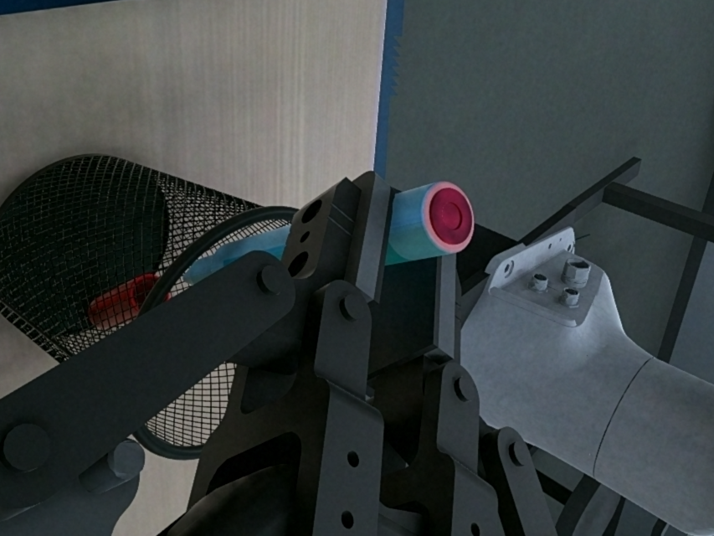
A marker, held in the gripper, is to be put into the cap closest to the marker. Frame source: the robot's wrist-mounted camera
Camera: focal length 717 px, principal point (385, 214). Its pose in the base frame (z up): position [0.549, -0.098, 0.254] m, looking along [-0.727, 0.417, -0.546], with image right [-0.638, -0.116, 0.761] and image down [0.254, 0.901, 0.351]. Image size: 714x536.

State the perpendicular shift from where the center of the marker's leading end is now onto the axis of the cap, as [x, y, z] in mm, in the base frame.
[0.2, 0.6, 0.5]
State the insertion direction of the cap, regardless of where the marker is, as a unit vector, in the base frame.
[0.00, 0.60, -0.80]
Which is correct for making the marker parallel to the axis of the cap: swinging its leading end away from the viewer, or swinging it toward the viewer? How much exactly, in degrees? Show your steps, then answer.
Leading end at (186, 278)
50 mm back along its center line: (256, 261)
If it were straight, that would be at (265, 247)
The difference has a component of 12.8 px toward the viewer
At about 2.65 px/mm, that's 12.8 / 2.65 = 4.8 mm
Its tail end leans asin(4.8 / 50) = 6° that way, so its leading end points away from the viewer
Final answer: toward, 6°
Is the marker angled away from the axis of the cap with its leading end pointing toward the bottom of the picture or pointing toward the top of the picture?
up
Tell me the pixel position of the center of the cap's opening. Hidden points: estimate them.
(150, 294)
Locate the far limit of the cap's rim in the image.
(166, 288)
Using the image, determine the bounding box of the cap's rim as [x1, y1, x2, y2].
[133, 276, 167, 312]
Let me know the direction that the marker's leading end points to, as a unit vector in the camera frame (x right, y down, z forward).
[-0.64, 0.17, 0.75]
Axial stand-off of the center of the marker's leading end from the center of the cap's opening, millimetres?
28.4 mm
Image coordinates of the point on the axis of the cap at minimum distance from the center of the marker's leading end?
(186, 280)
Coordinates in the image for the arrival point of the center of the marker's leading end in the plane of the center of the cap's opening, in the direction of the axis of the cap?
(150, 292)
